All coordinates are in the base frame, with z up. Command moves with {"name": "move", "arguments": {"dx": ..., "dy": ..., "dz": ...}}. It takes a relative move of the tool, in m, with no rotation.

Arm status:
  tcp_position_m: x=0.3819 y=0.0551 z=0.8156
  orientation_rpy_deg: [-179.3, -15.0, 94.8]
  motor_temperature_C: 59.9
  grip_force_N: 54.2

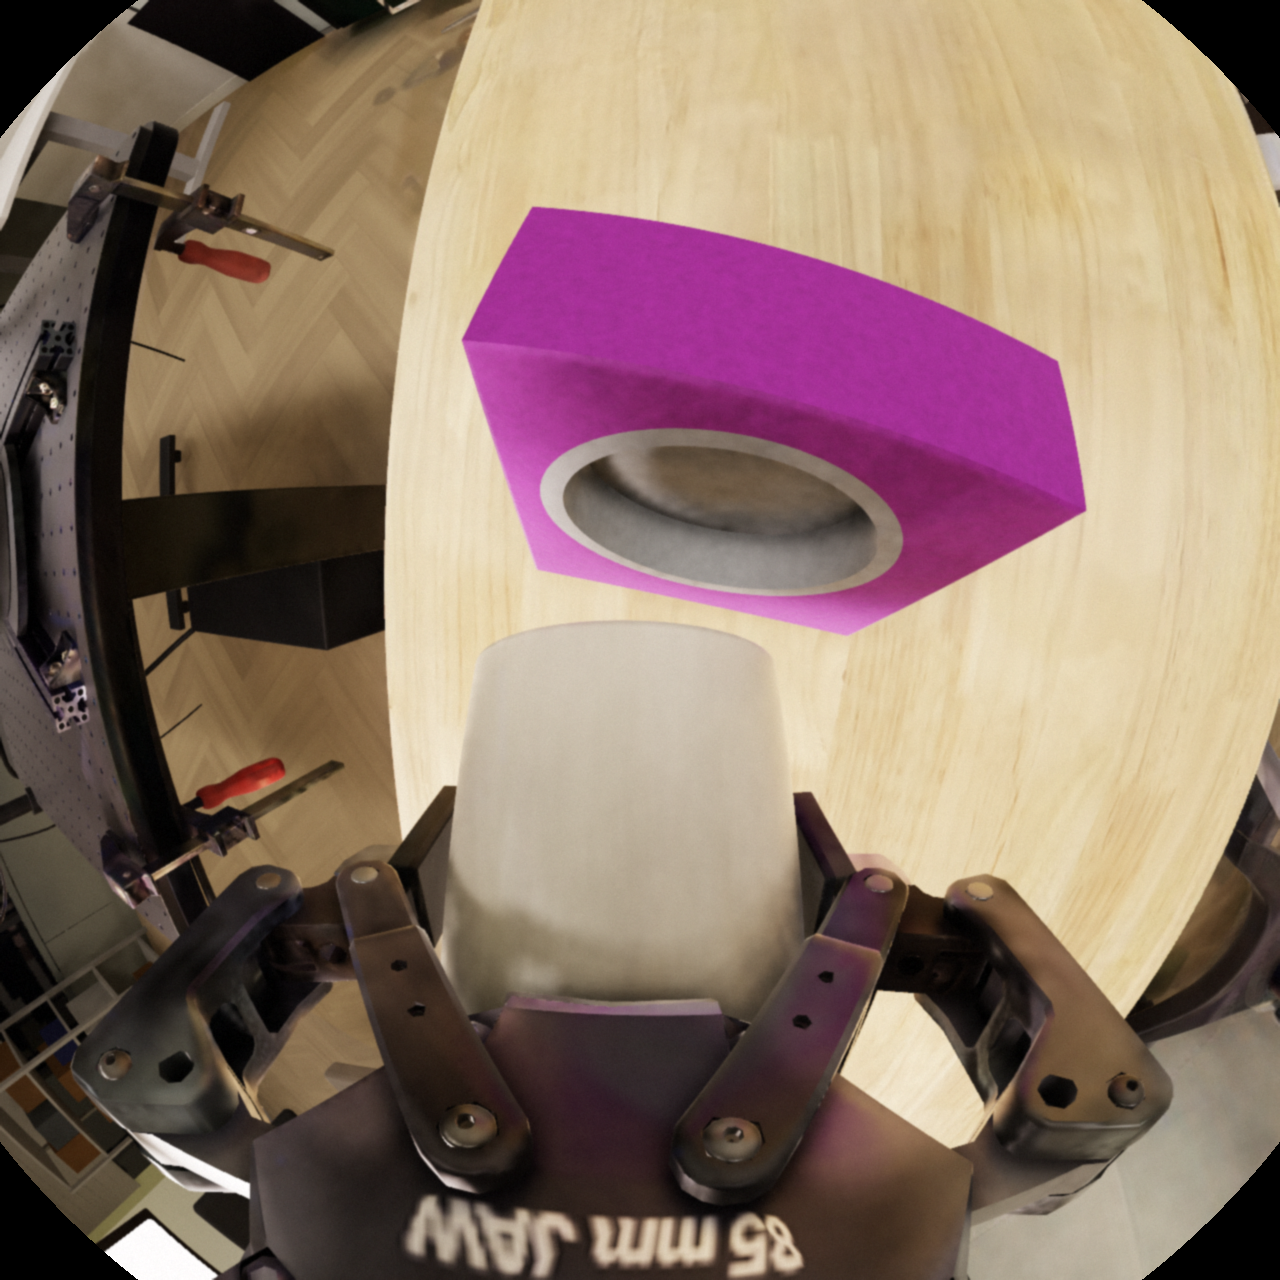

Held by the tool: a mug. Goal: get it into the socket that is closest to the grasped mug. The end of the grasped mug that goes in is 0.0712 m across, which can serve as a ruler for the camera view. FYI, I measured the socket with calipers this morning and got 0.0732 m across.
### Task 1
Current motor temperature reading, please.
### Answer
59.9 C
